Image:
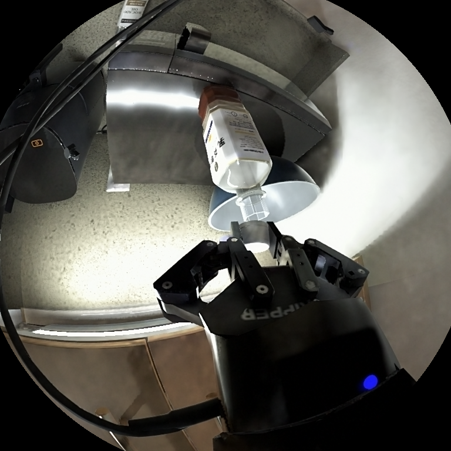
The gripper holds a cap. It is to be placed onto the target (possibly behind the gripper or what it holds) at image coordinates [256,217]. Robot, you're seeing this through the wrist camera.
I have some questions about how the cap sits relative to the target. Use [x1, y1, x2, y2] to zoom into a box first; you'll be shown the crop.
[190, 180, 290, 280]
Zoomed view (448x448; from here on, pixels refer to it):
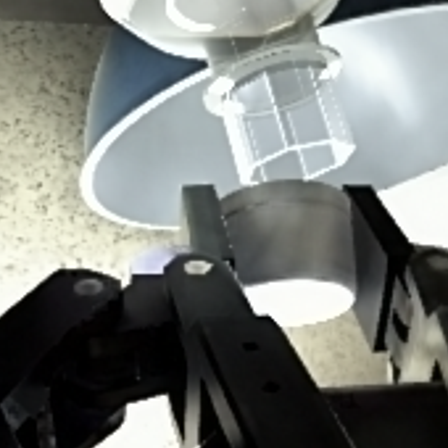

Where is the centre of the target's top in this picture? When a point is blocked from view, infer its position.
(297, 165)

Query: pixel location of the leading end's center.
(279, 212)

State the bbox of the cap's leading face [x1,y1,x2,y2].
[209, 178, 350, 241]

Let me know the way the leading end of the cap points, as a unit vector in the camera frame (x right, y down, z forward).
[-0.01, -0.89, 0.45]

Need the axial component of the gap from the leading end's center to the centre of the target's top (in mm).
8.4

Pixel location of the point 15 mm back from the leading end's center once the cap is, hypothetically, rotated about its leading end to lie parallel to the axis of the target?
(296, 276)

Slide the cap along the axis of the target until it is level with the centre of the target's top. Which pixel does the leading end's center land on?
(270, 177)

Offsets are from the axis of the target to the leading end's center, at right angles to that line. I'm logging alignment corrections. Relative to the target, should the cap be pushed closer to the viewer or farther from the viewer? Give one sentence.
It should be pushed closer to the viewer.

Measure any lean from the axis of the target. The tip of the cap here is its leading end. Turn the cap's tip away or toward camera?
toward

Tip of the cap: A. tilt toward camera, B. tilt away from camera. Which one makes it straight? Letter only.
A

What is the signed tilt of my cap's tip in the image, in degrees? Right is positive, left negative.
9°

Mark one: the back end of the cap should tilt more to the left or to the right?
right

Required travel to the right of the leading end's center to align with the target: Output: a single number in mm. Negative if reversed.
+6.6

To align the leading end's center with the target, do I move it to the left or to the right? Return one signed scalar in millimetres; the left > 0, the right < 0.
-6.6
